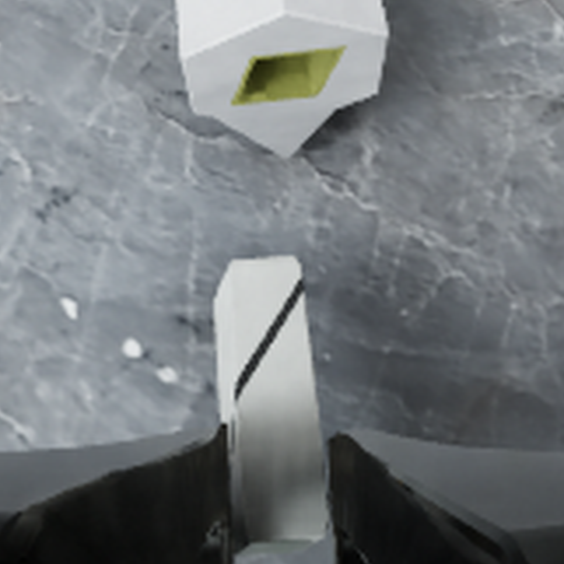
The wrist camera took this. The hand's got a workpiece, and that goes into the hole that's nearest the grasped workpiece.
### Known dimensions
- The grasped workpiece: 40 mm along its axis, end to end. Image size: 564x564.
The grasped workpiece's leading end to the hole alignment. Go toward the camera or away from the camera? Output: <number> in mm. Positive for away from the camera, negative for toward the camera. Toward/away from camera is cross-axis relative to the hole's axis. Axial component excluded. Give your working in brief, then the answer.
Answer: Leading end at (255, 272), hole at (286, 77)
Gap along the axis ≈ 28.3 mm
Pushed straight in, it lands at (236, 100)
Its miss has a component of 16.2 px away from the camera
Scale that way ≈ 3.14 px/mm
Offset = 16.2 / 3.14 = 5.2 mm
=> -5.2
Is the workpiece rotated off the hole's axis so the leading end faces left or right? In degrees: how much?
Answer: right, 1°
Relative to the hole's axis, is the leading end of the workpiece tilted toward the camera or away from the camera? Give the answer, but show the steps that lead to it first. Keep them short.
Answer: If it were straight, the workpiece would be seen about 73° from end-on
It's seen about 60° from end-on
Its back end leans 73 - 60 = 13° toward the camera, so its leading end points away from the camera
=> away
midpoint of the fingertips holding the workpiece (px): (280, 481)
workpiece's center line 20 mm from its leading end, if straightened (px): (270, 409)
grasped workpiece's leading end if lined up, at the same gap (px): (310, 254)
